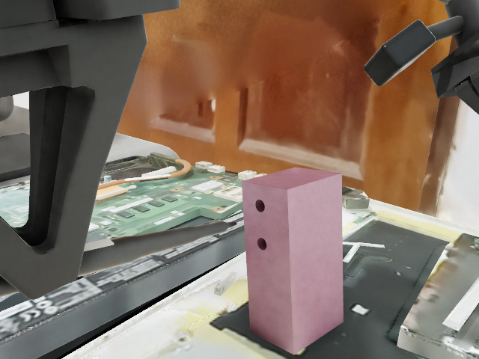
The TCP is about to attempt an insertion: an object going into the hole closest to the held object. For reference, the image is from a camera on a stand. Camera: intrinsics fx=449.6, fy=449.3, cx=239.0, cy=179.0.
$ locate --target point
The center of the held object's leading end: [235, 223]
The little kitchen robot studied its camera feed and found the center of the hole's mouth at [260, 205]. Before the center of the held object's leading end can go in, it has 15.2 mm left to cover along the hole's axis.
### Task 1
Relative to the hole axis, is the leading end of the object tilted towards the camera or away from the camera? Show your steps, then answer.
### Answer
If it were straight, the object would be seen about 51° from end-on
It's seen about 49° from end-on
Its tail end leans 51 - 49 = 2° towards the camera, so its leading end points away from the camera
So: Away
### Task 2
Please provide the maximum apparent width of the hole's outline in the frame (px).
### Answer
13
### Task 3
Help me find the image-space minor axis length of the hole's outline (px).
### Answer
9
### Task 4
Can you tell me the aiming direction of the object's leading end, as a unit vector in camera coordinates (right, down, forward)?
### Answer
[0.73, -0.11, 0.67]
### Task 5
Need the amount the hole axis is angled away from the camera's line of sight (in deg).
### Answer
48
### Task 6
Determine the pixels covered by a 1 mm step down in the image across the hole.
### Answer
2.3
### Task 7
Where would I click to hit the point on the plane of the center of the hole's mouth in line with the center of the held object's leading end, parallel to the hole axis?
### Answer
[261, 214]
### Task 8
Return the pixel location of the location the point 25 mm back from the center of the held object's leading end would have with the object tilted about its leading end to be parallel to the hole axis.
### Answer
[186, 239]
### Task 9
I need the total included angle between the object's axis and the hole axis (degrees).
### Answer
4
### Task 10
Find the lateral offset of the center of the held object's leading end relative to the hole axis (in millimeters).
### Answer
4.0
